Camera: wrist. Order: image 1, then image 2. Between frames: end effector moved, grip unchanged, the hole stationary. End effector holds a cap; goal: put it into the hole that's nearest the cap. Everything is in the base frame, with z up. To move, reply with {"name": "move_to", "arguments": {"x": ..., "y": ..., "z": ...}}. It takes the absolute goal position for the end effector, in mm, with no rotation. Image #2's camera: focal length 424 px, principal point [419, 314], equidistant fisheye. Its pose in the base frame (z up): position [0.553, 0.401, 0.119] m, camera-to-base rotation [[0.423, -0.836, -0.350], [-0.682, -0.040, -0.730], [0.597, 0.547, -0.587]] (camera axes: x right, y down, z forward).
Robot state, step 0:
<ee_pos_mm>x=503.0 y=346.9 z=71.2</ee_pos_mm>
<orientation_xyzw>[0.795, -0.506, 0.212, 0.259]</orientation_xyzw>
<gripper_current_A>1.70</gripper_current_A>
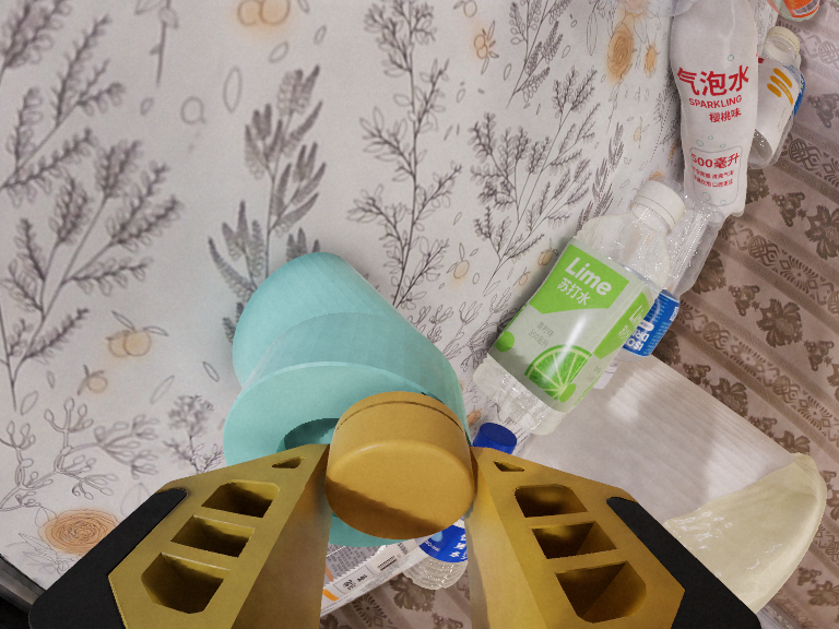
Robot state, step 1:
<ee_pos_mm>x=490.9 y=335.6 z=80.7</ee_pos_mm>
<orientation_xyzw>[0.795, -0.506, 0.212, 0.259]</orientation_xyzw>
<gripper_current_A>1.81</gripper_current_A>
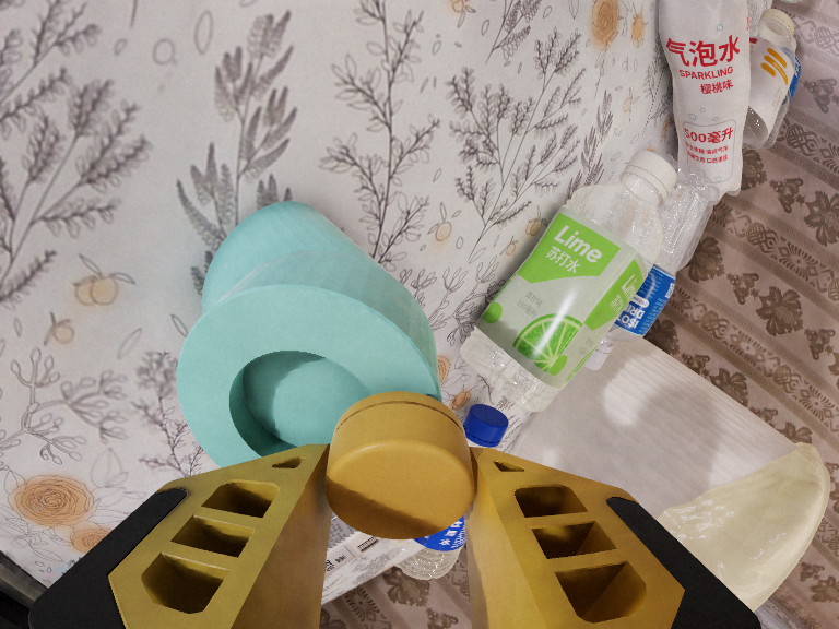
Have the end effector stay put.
{"name": "move_to", "arguments": {"x": 490.9, "y": 335.6, "z": 80.7}}

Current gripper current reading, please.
1.81 A

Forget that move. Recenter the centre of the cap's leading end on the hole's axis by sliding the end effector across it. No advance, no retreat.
{"name": "move_to", "arguments": {"x": 485.5, "y": 352.5, "z": 66.5}}
